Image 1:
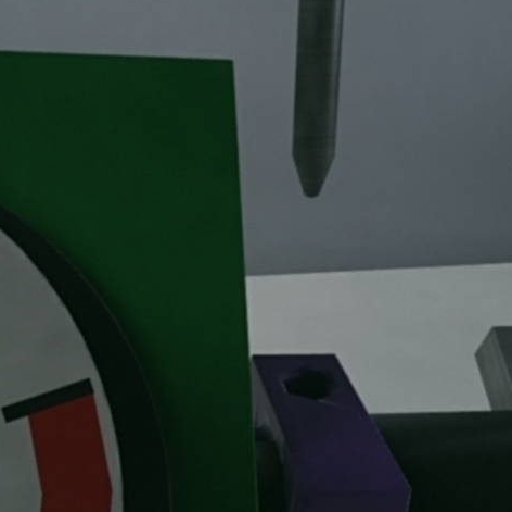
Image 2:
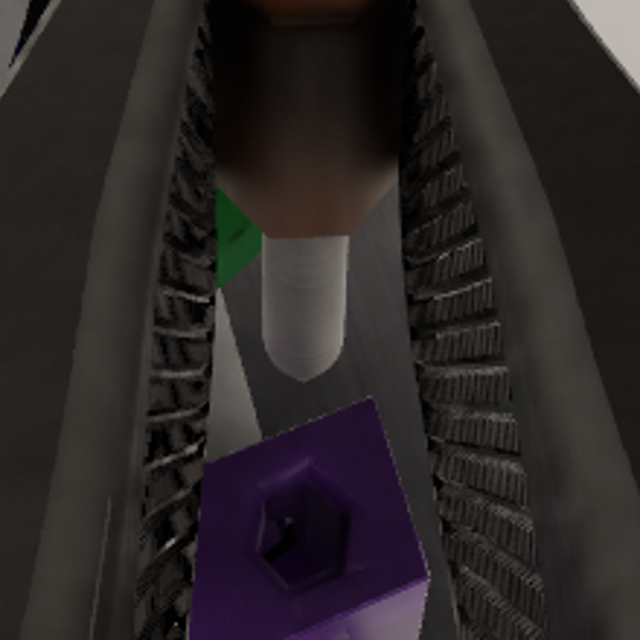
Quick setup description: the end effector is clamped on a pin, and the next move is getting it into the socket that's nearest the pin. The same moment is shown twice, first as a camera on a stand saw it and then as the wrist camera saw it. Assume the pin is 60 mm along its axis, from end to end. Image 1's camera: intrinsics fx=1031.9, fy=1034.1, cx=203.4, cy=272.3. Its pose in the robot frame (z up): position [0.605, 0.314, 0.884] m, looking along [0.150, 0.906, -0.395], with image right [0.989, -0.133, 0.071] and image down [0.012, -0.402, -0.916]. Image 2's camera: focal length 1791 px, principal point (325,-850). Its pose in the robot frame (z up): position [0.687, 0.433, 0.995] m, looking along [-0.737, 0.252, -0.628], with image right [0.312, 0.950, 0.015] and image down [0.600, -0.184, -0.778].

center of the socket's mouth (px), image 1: (308,382)
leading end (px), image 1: (311,196)
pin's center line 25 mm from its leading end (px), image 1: (320,15)
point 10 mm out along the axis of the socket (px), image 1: (315,323)
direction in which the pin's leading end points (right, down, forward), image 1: [-0.01, 0.92, 0.39]
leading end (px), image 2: (303,366)
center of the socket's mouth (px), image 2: (297,527)
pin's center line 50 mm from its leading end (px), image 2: (307,14)
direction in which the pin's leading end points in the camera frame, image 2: [-0.01, 0.82, 0.58]
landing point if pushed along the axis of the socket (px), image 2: (300,486)
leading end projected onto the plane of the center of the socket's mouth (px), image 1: (289,379)
